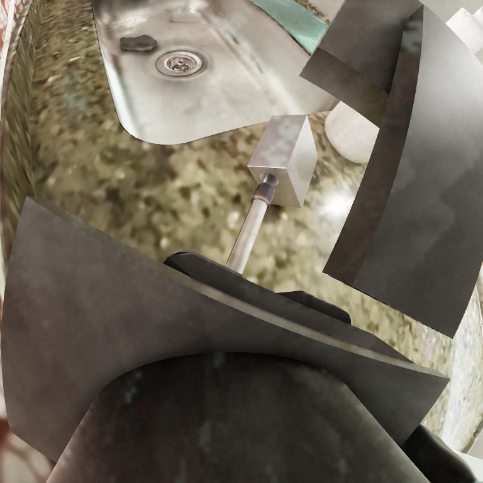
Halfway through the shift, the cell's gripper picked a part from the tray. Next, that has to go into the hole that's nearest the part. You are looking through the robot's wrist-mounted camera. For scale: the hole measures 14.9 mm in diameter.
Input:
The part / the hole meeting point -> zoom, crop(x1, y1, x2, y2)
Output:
crop(210, 150, 310, 250)
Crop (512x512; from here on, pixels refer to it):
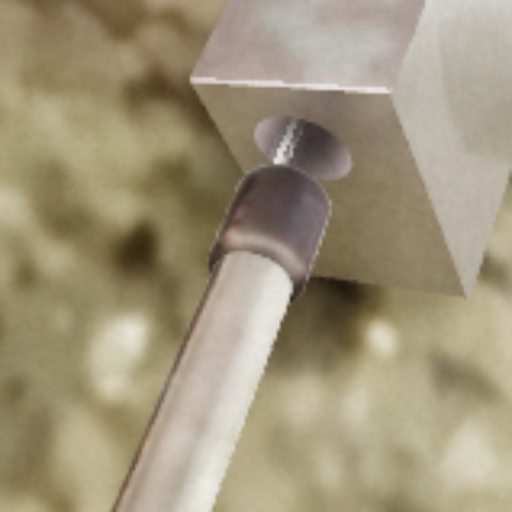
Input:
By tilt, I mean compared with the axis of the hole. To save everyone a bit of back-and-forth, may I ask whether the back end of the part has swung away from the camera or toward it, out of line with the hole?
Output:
Toward
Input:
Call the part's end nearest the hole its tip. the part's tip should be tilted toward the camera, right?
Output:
yes
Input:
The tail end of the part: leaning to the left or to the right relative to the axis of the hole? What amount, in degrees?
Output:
Right, 1°
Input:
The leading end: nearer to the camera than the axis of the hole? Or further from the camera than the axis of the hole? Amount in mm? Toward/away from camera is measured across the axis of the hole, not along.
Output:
Further, 4.2 mm
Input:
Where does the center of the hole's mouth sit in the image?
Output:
(302, 149)
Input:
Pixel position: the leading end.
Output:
(285, 196)
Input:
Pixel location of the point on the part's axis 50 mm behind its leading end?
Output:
(178, 472)
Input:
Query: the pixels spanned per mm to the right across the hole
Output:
6.9
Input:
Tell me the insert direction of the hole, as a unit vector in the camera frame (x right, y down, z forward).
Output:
[0.38, -0.88, 0.28]
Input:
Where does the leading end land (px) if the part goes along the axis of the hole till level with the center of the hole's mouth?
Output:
(299, 164)
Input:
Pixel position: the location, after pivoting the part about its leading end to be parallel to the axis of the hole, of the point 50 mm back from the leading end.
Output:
(155, 504)
